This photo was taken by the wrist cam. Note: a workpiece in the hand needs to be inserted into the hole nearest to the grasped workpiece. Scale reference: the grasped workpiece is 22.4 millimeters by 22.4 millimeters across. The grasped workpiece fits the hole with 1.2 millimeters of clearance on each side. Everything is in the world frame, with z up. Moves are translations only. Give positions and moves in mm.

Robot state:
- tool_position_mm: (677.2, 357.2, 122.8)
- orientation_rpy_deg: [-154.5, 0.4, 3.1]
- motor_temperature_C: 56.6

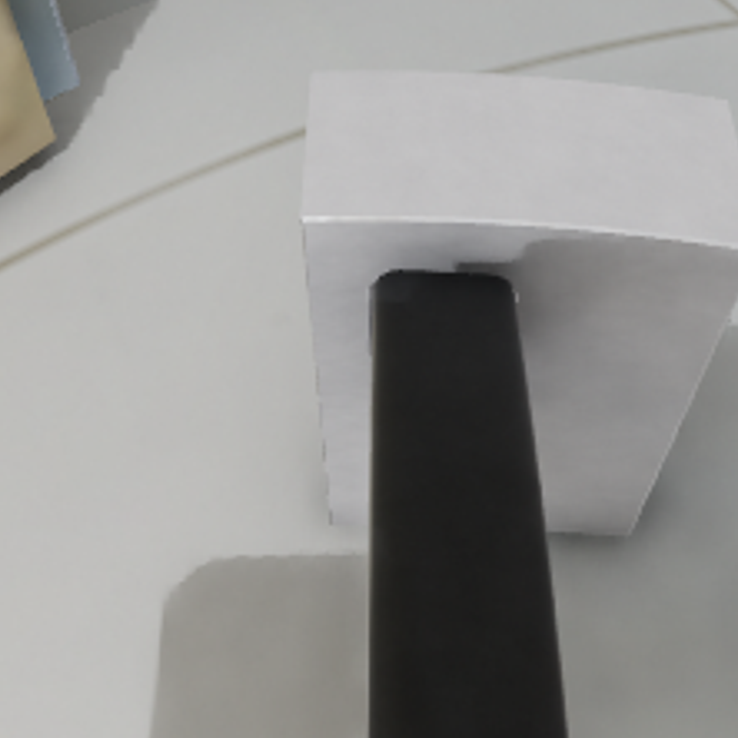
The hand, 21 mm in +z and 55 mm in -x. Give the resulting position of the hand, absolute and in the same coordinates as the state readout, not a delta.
(622.2, 357.2, 143.8)
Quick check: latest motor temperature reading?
56.6 C
